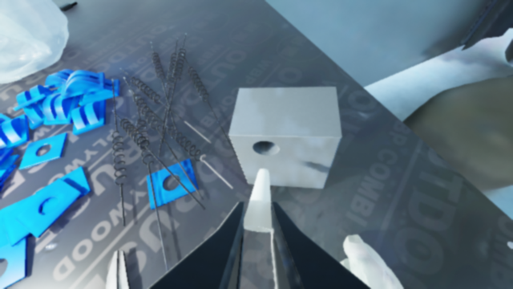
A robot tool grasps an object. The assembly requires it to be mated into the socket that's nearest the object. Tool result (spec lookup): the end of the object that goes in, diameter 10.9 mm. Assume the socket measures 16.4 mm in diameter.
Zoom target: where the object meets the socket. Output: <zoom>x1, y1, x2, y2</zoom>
<zoom>180, 110, 330, 260</zoom>
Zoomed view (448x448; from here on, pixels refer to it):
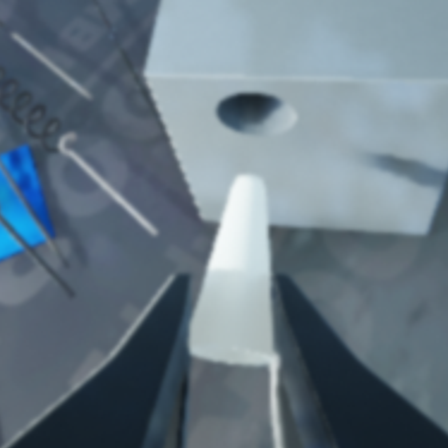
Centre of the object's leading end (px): (250, 177)
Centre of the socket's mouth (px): (255, 115)
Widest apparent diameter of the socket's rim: 80 px
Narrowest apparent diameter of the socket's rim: 42 px
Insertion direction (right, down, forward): [0.12, -0.84, 0.54]
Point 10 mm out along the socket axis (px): (251, 158)
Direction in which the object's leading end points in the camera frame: [0.12, -0.85, 0.51]
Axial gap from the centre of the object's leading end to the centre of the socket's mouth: 12.7 mm
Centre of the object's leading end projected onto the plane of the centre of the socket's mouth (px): (256, 121)
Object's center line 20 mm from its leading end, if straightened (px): (239, 277)
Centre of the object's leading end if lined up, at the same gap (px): (249, 171)
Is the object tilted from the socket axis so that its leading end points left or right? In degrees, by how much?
0°
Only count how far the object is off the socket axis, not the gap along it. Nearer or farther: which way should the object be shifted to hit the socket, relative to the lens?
Nearer
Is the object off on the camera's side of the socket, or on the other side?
the other side
